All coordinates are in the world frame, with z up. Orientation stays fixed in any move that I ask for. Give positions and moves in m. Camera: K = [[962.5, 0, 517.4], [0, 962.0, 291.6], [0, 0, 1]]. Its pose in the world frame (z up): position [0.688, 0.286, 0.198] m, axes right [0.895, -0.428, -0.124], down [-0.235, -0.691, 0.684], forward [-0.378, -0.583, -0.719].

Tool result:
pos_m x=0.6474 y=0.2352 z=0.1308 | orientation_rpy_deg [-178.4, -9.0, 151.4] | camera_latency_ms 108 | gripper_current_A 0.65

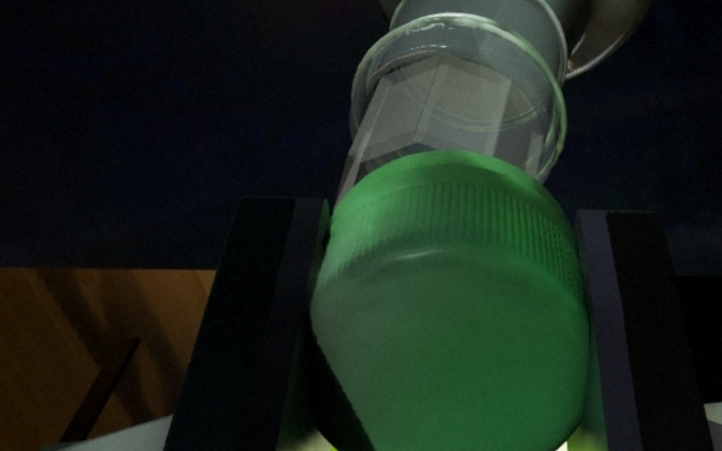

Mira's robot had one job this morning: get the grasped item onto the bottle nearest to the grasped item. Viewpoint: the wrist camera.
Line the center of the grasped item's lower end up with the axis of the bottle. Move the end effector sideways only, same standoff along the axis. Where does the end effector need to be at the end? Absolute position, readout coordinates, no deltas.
x=0.6440 y=0.2366 z=0.1308
